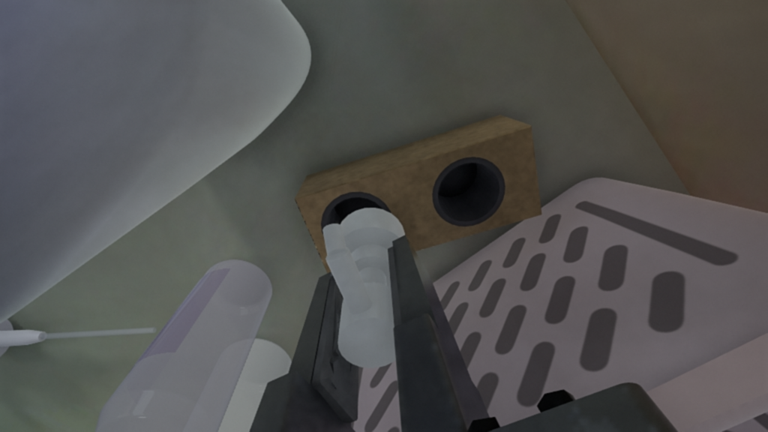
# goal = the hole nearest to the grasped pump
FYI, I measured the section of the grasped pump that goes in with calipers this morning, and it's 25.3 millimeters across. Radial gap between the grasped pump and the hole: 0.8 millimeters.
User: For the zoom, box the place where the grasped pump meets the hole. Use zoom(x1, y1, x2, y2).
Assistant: zoom(220, 130, 480, 390)
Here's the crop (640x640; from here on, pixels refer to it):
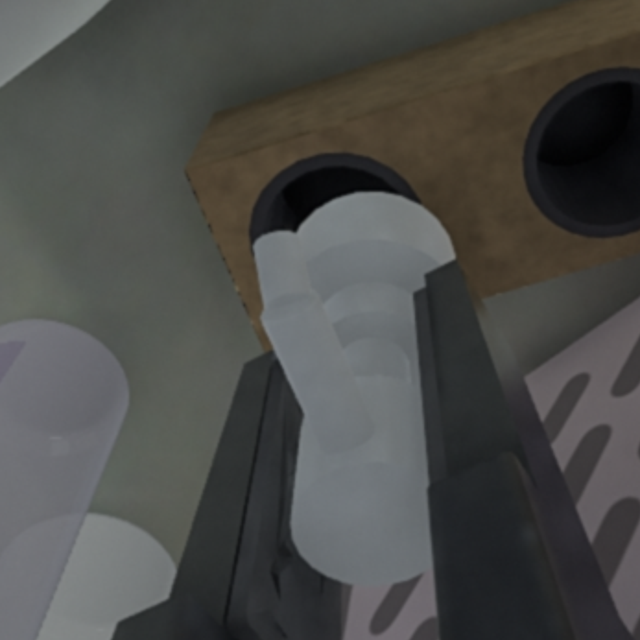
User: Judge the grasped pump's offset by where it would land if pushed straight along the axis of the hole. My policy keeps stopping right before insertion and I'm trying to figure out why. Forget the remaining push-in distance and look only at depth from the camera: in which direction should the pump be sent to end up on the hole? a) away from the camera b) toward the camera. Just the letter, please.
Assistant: a
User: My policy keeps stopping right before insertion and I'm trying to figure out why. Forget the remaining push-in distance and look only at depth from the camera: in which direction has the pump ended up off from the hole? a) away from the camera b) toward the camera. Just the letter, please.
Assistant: b
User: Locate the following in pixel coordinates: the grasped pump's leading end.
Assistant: [371, 267]
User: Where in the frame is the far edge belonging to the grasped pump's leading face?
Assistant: [371, 340]
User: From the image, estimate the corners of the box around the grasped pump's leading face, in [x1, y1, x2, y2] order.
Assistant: [287, 189, 455, 339]
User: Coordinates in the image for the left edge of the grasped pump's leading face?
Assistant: [287, 267]
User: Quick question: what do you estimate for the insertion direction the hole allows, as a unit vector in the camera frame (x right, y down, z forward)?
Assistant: [-0.06, -0.40, 0.92]
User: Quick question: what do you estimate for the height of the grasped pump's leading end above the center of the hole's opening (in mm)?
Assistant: 23.2 mm
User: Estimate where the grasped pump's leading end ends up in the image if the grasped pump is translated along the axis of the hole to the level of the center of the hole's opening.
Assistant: [369, 206]
